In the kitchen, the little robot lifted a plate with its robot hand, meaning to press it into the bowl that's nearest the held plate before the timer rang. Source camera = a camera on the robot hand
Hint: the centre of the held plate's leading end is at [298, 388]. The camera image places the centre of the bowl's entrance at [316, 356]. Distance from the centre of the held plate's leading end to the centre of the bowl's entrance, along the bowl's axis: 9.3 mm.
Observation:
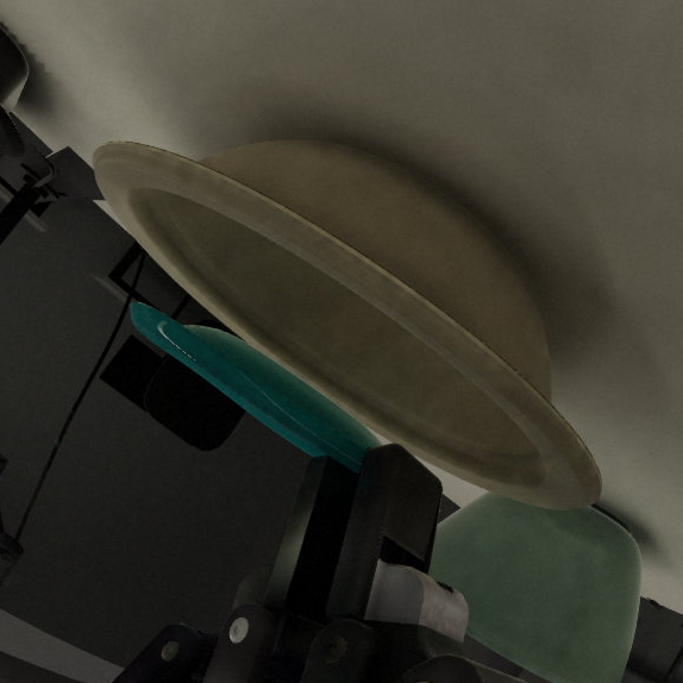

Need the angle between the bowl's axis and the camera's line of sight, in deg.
81
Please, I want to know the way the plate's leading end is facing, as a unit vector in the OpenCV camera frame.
[0.58, -0.77, 0.27]
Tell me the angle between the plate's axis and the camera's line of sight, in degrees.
85
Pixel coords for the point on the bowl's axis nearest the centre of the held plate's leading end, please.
[297, 384]
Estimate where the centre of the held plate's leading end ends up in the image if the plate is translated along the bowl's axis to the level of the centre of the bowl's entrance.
[317, 362]
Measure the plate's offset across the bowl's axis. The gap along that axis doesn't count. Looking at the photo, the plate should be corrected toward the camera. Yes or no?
Yes
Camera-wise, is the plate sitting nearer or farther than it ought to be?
farther
